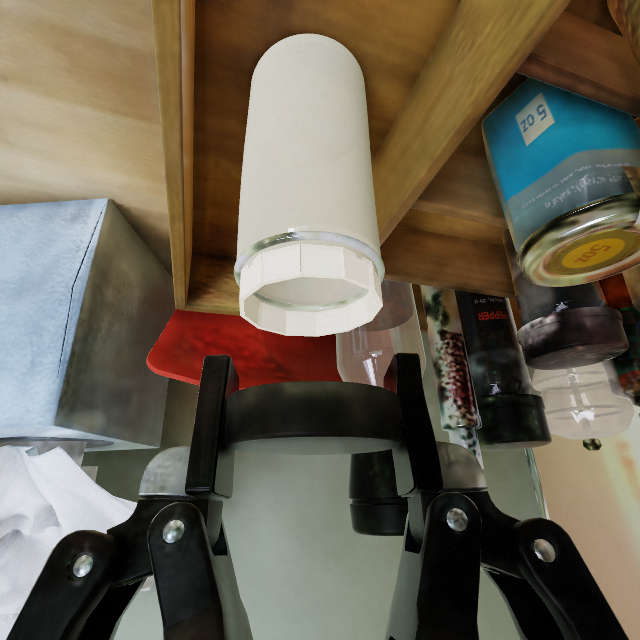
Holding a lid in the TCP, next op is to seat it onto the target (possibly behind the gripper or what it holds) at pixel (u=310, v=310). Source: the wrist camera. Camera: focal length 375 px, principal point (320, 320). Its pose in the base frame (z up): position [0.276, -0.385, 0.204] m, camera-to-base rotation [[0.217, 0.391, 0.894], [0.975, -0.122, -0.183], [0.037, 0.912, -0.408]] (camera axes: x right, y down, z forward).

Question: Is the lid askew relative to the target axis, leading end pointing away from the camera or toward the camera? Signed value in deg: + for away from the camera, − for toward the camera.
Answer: 0
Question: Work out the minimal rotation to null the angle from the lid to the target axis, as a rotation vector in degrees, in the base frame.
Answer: [-1, 0, 0]
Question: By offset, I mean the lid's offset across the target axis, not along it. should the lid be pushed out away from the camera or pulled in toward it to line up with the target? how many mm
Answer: pulled in toward the camera, 6 mm
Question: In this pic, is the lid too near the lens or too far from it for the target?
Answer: Too far
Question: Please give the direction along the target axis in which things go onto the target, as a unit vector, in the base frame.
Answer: [0.00, 0.00, -1.00]
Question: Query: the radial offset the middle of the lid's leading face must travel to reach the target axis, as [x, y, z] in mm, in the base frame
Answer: [-6.3, 1.4, 0.0]
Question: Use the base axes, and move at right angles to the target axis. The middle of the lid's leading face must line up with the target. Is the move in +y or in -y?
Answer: +y
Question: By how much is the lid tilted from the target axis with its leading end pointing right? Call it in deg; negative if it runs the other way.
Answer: 1
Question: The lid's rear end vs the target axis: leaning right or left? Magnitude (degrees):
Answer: left, 1 degree
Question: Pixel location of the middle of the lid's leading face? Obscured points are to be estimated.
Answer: (313, 401)
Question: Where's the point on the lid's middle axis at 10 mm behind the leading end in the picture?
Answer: (314, 436)
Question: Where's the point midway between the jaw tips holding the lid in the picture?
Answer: (312, 358)
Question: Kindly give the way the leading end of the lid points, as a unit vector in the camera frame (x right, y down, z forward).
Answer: [-0.02, -0.91, 0.41]
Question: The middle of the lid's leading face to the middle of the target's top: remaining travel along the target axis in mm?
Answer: 27 mm
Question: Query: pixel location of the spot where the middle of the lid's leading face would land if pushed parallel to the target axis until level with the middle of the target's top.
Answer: (311, 319)
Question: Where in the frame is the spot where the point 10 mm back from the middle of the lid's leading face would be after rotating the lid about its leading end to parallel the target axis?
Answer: (314, 436)
